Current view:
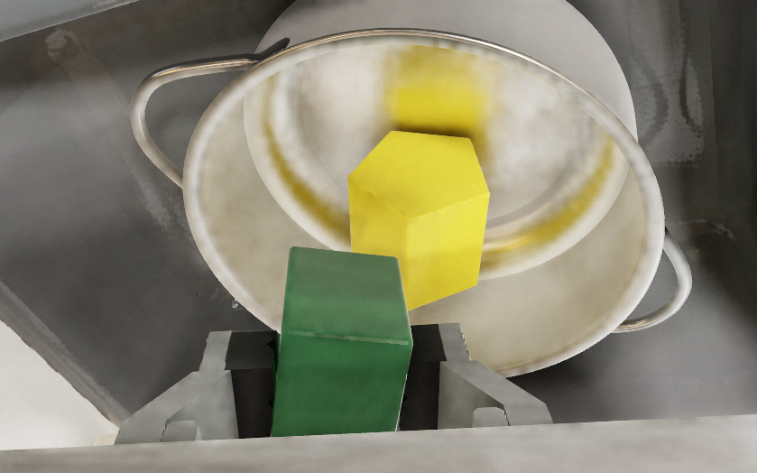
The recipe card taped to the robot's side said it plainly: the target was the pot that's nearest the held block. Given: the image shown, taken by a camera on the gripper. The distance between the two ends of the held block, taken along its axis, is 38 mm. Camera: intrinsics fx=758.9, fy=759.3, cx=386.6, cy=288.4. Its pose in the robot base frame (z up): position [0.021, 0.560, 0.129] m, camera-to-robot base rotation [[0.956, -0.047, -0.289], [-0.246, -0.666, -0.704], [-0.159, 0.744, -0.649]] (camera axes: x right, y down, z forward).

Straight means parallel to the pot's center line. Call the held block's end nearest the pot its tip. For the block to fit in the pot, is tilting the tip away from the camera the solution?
No

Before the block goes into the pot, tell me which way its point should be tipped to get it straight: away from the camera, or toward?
Toward

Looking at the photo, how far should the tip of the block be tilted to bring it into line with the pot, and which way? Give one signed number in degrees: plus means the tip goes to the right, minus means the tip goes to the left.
9°

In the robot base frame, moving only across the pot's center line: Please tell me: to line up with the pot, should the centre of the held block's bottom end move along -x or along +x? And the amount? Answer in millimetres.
+x, 18 mm

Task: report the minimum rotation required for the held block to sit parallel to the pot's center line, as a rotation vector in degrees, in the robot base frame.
[17, -17, 0]

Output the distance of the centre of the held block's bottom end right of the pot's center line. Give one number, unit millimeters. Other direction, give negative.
-15

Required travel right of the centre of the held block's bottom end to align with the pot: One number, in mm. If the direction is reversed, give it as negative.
+15

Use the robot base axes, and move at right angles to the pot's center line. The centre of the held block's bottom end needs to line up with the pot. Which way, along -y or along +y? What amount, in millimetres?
+y, 2 mm

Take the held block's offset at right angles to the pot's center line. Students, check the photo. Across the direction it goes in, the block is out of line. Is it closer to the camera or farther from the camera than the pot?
Farther

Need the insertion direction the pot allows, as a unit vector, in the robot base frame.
[0.00, 0.00, -1.00]

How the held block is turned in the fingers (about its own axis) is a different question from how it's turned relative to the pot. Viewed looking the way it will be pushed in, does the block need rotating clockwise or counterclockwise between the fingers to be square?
counterclockwise

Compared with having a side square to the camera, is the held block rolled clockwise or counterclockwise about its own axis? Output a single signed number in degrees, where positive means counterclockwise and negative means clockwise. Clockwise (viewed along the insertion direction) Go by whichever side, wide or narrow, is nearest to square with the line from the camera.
-8

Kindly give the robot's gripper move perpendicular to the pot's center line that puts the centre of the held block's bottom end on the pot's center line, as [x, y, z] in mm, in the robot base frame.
[17.6, 2.0, 0.0]

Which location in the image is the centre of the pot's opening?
[414, 246]

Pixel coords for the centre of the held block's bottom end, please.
[335, 316]

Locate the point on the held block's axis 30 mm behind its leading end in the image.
[336, 388]

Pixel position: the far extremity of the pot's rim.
[380, 369]

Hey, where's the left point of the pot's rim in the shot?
[194, 196]

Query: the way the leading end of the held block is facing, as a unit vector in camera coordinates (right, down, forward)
[-0.07, -0.48, 0.87]

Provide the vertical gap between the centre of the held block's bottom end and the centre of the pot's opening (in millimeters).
21 mm

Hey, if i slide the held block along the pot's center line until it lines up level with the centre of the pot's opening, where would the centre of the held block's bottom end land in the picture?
[351, 256]

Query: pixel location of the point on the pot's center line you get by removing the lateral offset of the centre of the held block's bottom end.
[402, 308]

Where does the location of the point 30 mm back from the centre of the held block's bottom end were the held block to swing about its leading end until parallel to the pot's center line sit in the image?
[308, 420]
